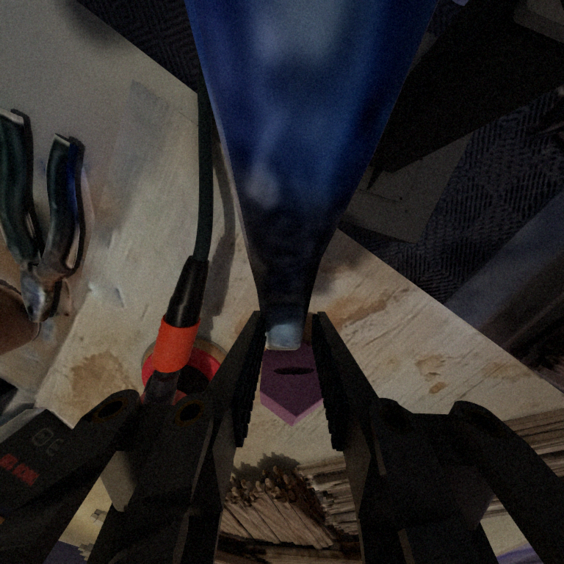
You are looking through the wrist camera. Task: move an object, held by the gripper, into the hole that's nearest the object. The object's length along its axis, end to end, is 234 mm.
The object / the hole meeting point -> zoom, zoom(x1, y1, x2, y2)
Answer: zoom(220, 250, 380, 410)
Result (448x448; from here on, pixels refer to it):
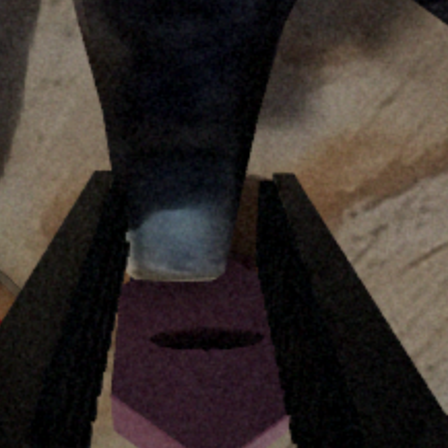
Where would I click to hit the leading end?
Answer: (174, 279)
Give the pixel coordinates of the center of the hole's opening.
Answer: (207, 338)
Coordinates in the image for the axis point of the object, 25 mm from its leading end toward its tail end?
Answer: (178, 245)
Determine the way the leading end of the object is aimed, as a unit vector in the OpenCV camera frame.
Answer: [-0.04, 0.64, 0.77]
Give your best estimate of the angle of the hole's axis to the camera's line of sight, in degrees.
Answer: 22°
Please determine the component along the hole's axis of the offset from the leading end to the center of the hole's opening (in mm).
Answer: 9.0 mm
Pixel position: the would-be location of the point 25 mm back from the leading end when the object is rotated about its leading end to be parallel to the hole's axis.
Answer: (179, 231)
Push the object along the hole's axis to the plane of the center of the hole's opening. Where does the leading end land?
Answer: (173, 294)
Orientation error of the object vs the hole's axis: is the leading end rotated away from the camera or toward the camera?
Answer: Away
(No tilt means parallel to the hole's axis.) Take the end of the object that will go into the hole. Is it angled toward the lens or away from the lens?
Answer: Away from the lens
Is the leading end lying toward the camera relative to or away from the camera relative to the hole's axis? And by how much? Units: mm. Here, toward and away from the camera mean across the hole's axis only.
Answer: Away, 10.4 mm
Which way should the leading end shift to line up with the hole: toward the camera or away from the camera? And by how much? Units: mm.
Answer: Toward, 10.4 mm
